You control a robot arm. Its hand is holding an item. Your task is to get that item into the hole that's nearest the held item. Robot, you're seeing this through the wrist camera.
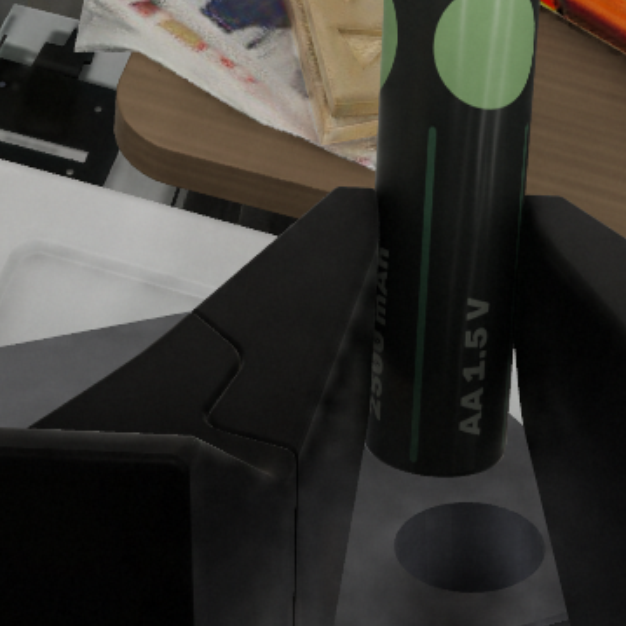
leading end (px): (433, 447)
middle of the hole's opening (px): (469, 544)
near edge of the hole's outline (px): (471, 592)
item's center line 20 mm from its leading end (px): (445, 254)
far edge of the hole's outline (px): (466, 502)
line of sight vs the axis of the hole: 55°
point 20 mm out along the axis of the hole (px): (464, 361)
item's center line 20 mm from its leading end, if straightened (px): (426, 258)
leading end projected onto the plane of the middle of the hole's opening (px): (436, 533)
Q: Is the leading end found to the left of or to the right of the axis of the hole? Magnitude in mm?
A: left, 3 mm
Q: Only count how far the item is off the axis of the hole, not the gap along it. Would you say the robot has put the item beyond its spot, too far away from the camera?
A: Yes
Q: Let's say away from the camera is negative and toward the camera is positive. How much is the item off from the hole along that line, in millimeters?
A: -2 mm
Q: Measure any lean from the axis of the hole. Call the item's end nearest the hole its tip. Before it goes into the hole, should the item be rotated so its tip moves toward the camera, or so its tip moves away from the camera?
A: It should be rotated so its tip moves away from the camera.
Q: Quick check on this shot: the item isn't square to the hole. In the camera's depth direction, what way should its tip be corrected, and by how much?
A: Away from the camera, 4°
